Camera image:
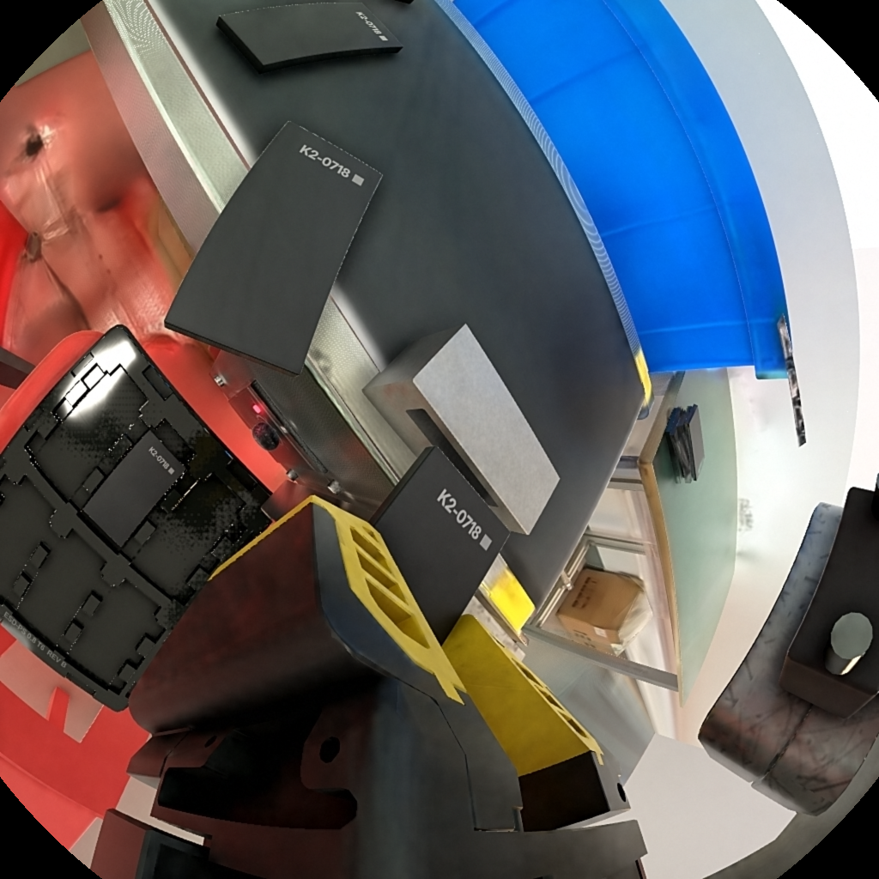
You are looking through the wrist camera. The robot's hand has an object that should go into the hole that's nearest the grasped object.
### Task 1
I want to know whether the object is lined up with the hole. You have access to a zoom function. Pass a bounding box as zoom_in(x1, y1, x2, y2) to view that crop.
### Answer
zoom_in(330, 380, 580, 630)
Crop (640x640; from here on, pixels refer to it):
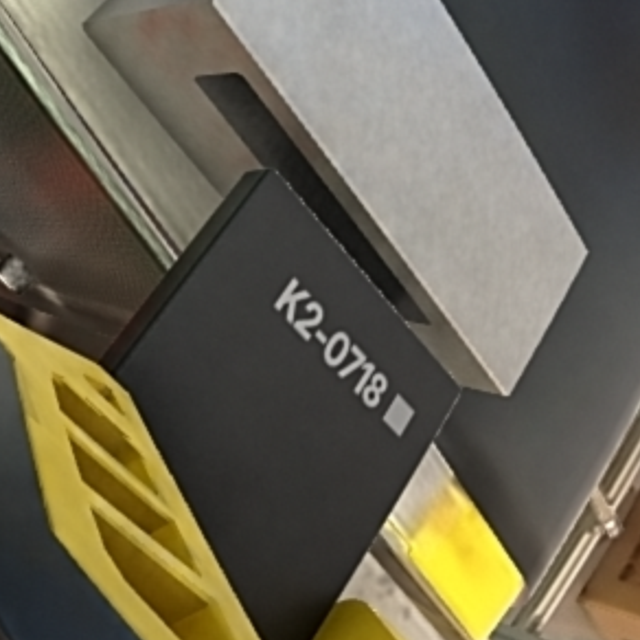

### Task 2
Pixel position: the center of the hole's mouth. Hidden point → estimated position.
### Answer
(319, 209)

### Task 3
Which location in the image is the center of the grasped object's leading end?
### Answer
(362, 286)

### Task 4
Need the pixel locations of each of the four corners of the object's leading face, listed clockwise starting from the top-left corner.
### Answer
(244, 168), (273, 163), (465, 388), (434, 386)

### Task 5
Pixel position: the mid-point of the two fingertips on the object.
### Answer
(205, 527)

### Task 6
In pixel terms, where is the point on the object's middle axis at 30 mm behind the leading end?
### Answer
(237, 472)

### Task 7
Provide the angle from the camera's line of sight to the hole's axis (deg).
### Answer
66°

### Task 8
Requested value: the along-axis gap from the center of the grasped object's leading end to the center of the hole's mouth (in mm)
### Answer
5.5 mm

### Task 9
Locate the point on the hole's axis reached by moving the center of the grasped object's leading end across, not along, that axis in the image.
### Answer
(297, 239)

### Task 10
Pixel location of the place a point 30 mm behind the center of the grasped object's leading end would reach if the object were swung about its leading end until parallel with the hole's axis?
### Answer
(232, 472)

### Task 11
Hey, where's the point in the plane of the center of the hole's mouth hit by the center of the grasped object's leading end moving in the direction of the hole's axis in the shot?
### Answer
(383, 254)

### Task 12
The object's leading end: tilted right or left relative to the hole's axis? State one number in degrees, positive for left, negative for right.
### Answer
1

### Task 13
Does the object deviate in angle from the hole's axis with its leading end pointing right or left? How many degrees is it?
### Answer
Left, 1°

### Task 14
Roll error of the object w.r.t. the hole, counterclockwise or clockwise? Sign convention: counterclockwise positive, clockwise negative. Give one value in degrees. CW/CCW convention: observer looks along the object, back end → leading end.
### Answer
6

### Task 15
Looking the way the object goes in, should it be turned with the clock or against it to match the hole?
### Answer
With it

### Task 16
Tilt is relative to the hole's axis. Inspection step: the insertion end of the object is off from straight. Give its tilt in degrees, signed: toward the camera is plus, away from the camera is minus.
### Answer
-4°

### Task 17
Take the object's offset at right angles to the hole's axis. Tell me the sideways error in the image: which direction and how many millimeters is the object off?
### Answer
Right, 10.5 mm

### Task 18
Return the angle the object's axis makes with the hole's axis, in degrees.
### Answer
4°
